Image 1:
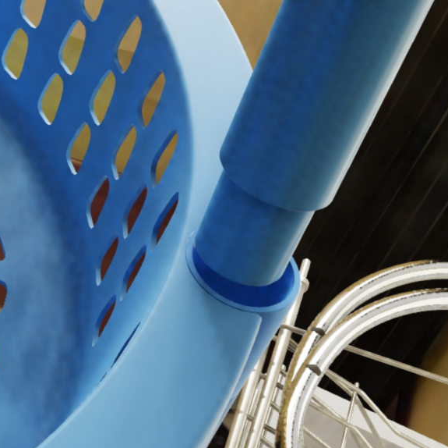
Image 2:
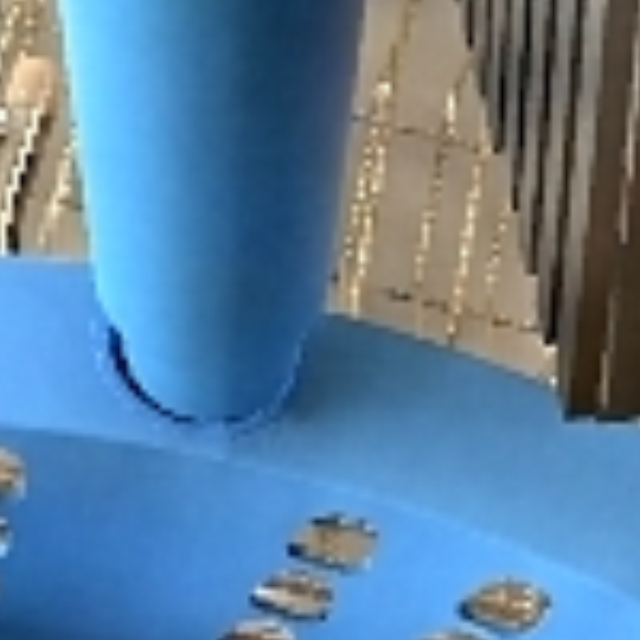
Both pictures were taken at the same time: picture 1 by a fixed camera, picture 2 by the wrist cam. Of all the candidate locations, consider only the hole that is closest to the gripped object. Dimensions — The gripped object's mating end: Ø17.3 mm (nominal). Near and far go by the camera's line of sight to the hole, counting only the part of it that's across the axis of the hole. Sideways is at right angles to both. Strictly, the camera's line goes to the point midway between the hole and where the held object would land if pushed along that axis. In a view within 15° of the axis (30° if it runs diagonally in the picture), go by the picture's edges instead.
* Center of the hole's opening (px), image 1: (243, 264)
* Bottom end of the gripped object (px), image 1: (238, 256)
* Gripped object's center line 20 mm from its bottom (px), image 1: (279, 166)
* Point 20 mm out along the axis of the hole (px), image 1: (283, 187)
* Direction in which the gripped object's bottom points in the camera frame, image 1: [-0.33, 0.76, 0.56]
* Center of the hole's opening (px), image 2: (206, 331)
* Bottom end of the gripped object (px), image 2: (213, 341)
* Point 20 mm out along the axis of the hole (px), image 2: (245, 254)
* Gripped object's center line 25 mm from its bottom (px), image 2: (213, 235)
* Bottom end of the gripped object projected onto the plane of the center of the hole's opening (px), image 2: (209, 348)
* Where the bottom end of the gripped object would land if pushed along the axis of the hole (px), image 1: (234, 263)
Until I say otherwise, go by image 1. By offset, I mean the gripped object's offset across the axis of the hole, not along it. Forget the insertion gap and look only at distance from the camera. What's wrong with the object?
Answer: Too close to the camera.
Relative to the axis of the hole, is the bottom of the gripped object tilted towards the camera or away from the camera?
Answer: Towards
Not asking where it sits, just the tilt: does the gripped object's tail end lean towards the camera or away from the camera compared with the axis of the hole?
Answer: Away
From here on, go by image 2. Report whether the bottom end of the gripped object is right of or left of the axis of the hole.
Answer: Right
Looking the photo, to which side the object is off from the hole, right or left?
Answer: Right
